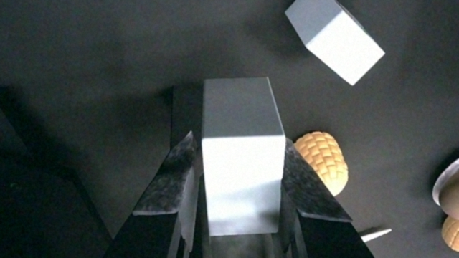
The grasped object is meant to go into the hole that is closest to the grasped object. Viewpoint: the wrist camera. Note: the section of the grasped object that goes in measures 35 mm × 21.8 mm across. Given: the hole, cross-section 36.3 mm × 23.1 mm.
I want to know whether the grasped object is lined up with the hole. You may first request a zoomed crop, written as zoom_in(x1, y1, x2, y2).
zoom_in(140, 38, 360, 258)
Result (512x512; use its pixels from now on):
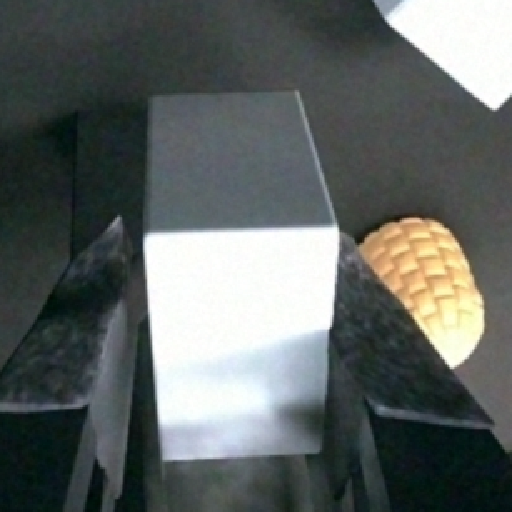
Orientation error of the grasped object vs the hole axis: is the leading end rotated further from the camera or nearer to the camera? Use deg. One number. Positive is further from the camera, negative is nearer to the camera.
-8
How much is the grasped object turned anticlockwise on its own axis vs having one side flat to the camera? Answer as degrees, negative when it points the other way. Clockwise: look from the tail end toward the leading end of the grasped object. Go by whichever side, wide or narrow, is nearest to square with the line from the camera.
3
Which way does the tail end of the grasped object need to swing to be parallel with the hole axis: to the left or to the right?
right
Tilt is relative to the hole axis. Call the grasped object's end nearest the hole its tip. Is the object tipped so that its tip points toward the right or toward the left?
Its tip points toward the right.
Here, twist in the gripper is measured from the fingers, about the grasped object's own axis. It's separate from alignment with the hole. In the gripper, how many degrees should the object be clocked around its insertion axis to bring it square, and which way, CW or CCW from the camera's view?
3° CW
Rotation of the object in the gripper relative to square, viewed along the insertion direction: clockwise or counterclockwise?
Counterclockwise
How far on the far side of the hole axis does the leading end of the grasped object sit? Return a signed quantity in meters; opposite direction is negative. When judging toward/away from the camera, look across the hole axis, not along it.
-0.0017
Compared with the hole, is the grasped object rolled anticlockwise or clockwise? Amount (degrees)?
3° clockwise
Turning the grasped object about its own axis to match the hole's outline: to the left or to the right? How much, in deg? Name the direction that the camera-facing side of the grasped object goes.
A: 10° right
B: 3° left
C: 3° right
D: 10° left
C
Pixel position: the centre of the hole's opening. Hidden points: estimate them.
(230, 433)
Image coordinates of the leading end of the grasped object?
(232, 366)
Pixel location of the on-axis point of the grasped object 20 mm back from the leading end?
(232, 257)
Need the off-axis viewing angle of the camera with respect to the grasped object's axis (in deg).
45
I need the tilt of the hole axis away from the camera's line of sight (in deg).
33
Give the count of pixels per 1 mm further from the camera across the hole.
5.3
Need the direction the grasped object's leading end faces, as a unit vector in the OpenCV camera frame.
[0.02, 0.83, 0.56]
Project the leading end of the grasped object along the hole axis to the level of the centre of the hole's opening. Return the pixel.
(224, 441)
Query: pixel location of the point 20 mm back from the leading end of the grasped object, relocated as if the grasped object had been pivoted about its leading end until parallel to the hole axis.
(243, 271)
